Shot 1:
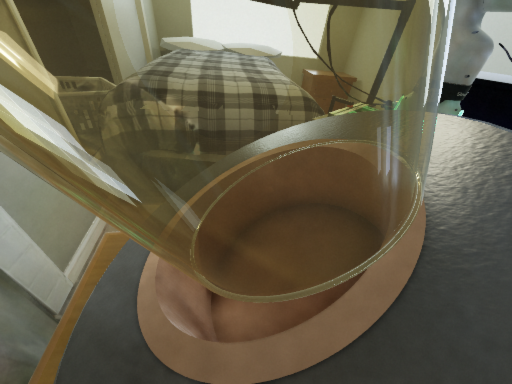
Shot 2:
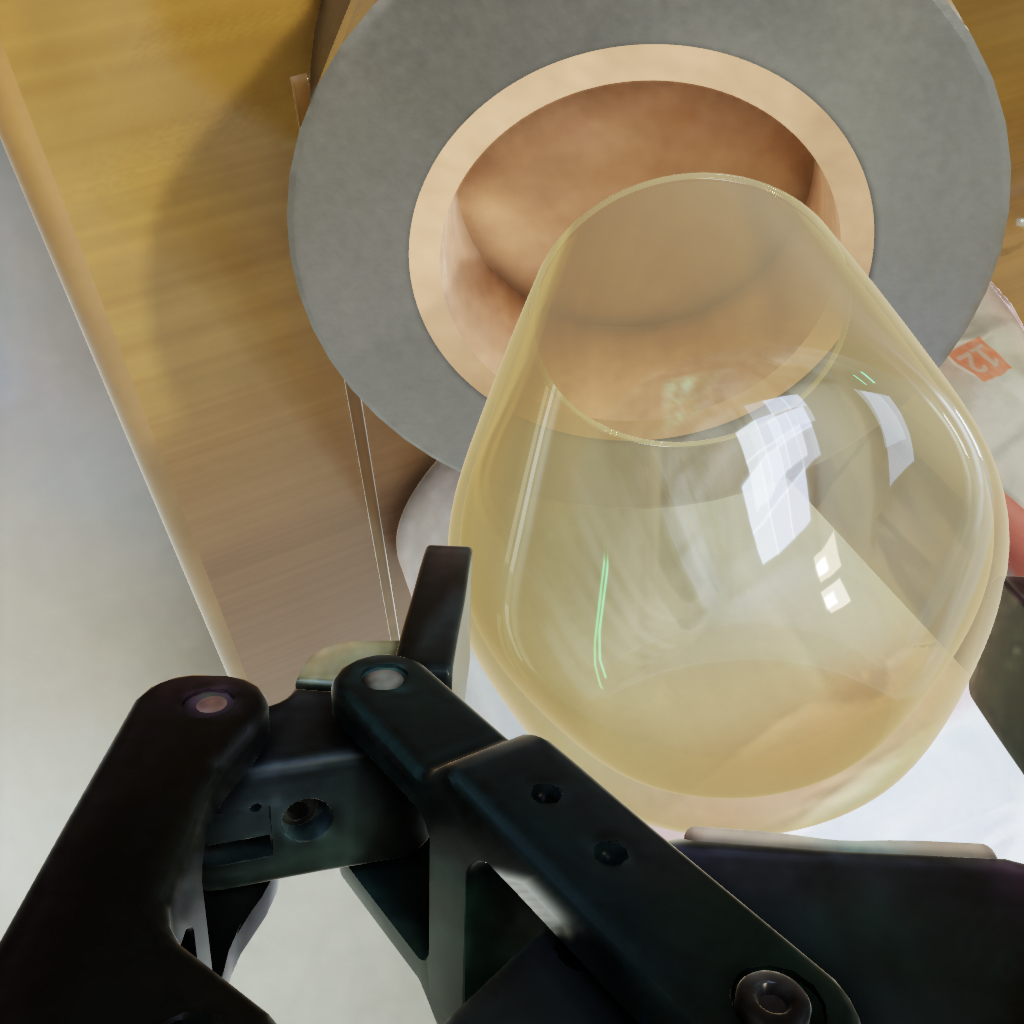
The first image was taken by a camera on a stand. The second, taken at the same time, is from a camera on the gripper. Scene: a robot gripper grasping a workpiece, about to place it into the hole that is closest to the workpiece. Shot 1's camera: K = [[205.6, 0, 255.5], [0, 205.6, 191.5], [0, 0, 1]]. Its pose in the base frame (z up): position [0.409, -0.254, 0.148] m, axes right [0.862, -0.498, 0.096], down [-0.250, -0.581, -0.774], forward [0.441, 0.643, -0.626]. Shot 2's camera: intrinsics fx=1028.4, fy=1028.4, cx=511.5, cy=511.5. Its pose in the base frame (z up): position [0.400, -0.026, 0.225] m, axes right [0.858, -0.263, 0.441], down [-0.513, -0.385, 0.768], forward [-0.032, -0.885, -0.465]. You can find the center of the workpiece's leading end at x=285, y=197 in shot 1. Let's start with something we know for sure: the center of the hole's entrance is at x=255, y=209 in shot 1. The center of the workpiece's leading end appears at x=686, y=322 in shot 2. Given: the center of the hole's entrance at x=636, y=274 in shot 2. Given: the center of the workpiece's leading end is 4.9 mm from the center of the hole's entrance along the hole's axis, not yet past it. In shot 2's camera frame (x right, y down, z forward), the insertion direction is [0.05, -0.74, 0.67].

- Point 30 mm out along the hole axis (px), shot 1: x=212, y=137
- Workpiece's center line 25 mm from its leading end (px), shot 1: x=250, y=124
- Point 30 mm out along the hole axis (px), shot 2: x=640, y=364
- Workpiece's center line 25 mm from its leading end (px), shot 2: x=696, y=391
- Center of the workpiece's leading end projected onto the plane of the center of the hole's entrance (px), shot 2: x=685, y=308
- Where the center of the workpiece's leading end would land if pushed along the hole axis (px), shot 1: x=290, y=207
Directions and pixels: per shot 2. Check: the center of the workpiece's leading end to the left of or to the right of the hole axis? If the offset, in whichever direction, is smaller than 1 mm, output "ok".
Right
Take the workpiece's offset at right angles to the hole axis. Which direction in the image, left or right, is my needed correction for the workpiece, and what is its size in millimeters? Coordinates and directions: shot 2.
Left, 10.0 mm
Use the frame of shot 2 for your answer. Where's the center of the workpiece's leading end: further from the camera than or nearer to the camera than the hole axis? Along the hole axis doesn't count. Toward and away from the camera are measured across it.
Further
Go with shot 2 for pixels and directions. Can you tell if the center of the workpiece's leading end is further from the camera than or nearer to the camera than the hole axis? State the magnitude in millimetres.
10.2 mm further
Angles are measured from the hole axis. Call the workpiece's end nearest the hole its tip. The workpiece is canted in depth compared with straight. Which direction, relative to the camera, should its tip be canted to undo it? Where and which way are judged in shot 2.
Toward the camera
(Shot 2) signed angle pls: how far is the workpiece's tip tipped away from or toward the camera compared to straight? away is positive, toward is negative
+4°
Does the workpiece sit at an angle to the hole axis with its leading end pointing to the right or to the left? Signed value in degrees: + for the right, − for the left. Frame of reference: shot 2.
-1
